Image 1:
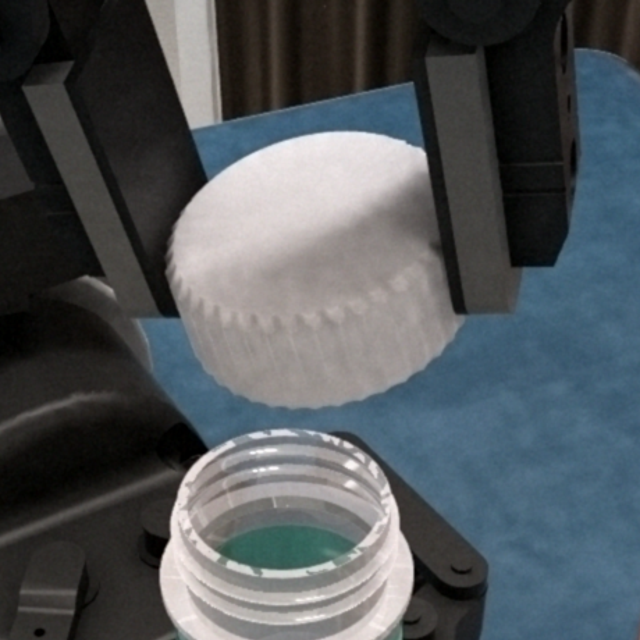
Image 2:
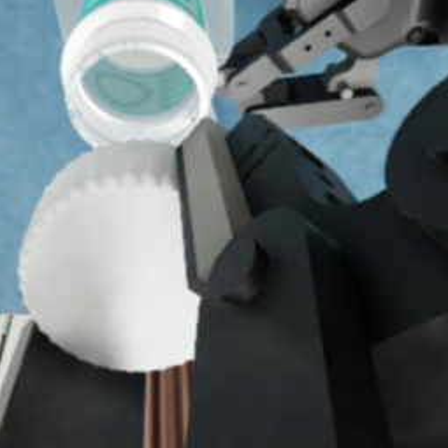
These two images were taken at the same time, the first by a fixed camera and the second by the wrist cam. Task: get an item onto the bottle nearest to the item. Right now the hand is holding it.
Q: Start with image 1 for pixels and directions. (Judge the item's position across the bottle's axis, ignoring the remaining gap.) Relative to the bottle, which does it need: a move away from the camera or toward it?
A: toward
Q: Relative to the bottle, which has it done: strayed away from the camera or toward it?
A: away
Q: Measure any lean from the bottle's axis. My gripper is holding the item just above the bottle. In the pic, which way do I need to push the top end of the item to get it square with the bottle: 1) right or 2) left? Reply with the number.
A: 1
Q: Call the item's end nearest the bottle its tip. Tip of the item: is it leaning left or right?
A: Right.
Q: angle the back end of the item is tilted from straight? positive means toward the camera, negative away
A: +5.7°
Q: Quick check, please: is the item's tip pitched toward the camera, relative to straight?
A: No
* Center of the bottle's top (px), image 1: (284, 499)
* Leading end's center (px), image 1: (330, 304)
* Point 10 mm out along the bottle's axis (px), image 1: (282, 446)
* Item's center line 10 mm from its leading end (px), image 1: (313, 244)
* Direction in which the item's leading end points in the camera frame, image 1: [0.23, 0.61, 0.76]
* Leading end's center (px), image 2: (140, 233)
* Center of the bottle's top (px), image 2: (137, 106)
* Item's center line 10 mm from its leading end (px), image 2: (138, 268)
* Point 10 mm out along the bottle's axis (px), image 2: (136, 132)
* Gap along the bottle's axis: 30.0 mm
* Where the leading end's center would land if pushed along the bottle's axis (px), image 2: (144, 136)
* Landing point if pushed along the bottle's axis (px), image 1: (330, 477)
